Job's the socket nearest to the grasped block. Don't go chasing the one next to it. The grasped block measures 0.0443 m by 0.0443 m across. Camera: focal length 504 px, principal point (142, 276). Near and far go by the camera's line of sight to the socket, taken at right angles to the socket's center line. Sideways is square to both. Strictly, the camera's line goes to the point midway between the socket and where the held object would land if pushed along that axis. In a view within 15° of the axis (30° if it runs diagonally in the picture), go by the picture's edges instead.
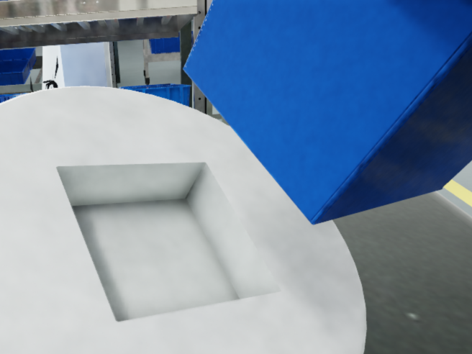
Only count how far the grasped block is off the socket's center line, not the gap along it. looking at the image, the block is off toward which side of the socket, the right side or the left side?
the right side

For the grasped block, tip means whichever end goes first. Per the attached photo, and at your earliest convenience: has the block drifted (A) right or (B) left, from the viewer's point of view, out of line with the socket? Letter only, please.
A

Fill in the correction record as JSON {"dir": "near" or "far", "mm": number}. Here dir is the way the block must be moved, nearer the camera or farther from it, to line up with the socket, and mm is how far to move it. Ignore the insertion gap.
{"dir": "near", "mm": 14.9}

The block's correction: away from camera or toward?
Toward the camera.

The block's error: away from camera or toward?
Away from the camera.

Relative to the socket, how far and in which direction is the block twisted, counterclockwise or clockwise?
It's twisted 8° counterclockwise.

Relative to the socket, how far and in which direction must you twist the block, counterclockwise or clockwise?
Twist it 8° clockwise.

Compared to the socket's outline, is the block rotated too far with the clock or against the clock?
against
